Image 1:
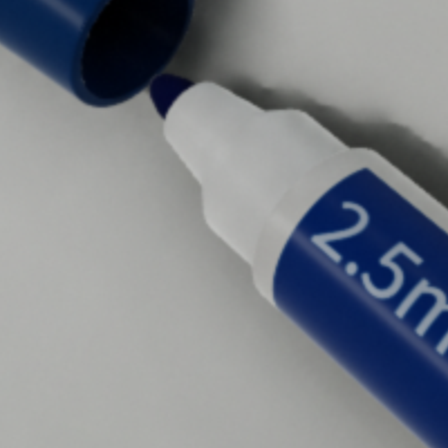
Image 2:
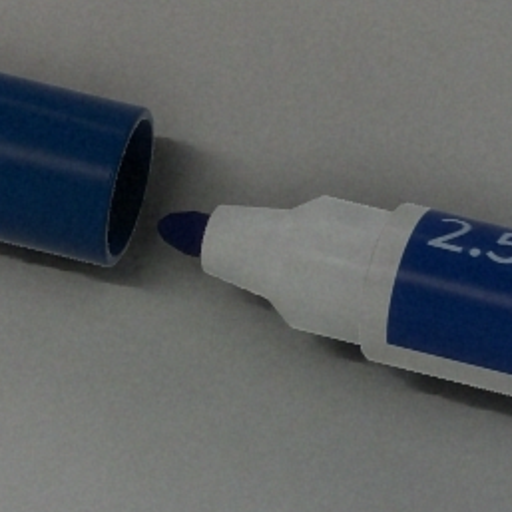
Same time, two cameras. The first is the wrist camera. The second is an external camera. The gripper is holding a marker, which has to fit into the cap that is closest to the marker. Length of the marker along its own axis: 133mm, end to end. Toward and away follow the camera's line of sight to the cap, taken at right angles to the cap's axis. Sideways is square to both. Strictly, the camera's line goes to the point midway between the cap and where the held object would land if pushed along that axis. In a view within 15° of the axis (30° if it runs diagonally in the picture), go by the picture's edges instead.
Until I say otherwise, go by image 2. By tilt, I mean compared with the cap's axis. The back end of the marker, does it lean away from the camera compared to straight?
No
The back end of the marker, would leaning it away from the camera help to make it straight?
Yes
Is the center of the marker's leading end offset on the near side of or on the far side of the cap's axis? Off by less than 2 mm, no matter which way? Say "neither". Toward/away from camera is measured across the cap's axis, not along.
neither
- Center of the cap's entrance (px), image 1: (136, 34)
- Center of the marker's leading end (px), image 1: (154, 79)
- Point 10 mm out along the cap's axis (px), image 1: (210, 85)
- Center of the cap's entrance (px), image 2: (130, 187)
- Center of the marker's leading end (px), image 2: (157, 224)
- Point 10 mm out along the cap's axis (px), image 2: (227, 211)
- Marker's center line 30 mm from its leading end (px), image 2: (445, 295)
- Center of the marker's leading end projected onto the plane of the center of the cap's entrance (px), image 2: (122, 215)
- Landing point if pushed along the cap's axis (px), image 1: (127, 61)
